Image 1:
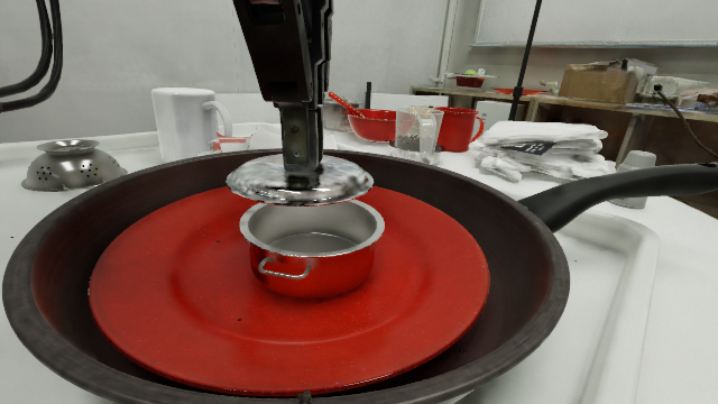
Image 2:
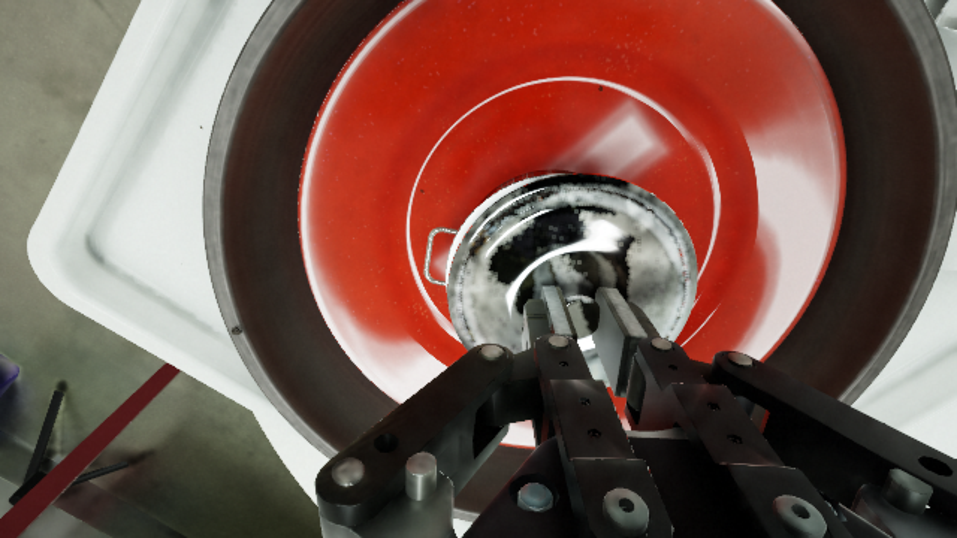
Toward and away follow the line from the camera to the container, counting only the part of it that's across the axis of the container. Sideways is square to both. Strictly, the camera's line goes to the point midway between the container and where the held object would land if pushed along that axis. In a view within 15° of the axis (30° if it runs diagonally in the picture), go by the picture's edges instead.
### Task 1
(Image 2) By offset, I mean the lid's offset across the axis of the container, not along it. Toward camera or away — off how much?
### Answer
7.4 mm toward the camera.
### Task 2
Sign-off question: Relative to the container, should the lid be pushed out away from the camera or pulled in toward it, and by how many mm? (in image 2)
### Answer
Out away from the camera, 7.4 mm
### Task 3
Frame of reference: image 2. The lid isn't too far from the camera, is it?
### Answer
No, it isn't.
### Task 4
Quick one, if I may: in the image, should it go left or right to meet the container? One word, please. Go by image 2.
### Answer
left
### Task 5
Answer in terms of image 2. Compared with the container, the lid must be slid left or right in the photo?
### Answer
Left
